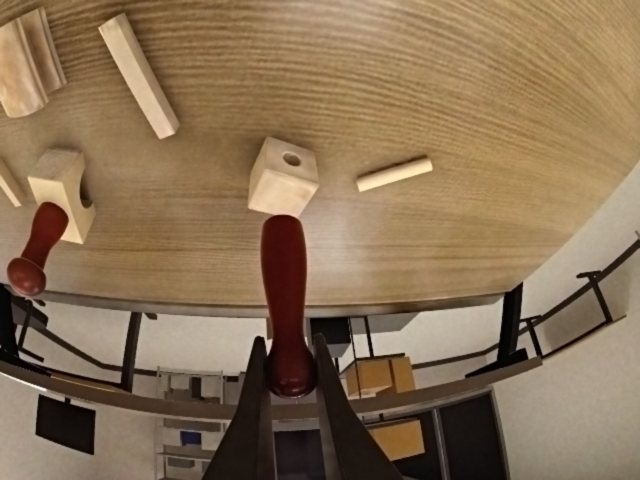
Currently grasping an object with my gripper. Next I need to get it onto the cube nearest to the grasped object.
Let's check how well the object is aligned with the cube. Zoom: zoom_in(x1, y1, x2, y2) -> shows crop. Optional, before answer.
zoom_in(140, 20, 510, 390)
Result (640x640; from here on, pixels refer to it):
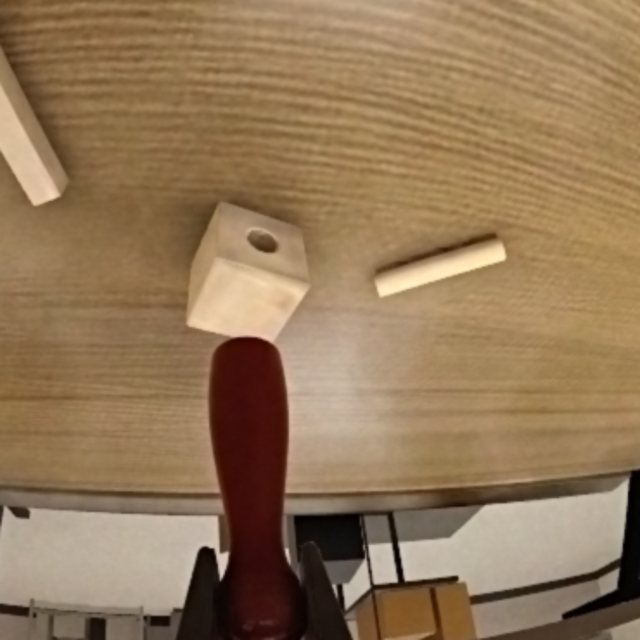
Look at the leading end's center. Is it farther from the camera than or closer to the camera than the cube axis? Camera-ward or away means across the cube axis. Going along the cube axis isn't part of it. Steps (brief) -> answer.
Leading end at (246, 358), cube at (245, 307)
Gap along the axis ≈ 25.7 mm
Pushed straight on, it lands at (245, 288)
Its miss has a component of 18.7 px closer to the camera
Scale that way ≈ 2.46 px/mm
Offset = 18.7 / 2.46 = 7.6 mm
Final answer: closer
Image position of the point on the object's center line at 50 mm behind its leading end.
(255, 550)
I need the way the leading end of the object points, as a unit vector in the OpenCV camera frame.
[-0.10, -0.79, 0.60]
